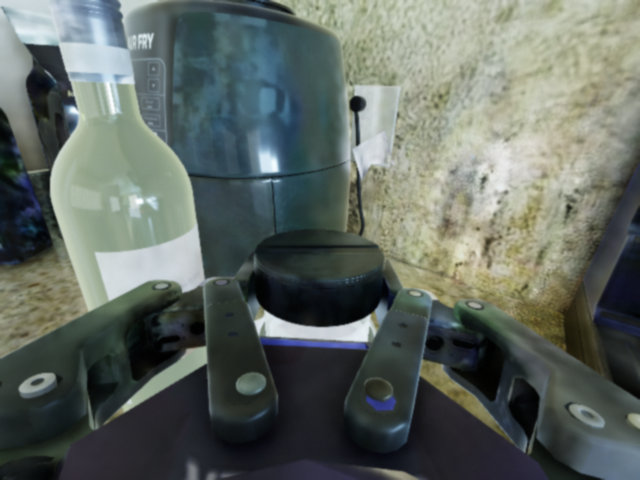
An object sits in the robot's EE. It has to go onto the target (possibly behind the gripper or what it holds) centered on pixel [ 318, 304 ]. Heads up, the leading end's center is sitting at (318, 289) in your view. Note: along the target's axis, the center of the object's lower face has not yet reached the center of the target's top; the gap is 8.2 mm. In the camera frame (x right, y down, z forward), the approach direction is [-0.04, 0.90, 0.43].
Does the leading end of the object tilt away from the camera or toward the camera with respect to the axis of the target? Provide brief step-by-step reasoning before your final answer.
If it were straight, the object would be seen about 55° from end-on
It's seen about 60° from end-on
Its rear end leans 60 - 55 = 5° away from the camera, so its leading end points toward the camera
Final answer: Toward
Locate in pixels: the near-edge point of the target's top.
(316, 344)
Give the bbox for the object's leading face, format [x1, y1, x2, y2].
[255, 263, 380, 327]
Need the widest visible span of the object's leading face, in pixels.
125 px
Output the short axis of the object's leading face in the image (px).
64 px
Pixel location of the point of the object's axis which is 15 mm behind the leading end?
(319, 258)
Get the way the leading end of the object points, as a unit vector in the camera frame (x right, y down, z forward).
[-0.04, 0.93, 0.35]
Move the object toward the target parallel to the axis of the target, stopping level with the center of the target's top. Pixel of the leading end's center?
(317, 304)
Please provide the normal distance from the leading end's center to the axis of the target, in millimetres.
0.5 mm
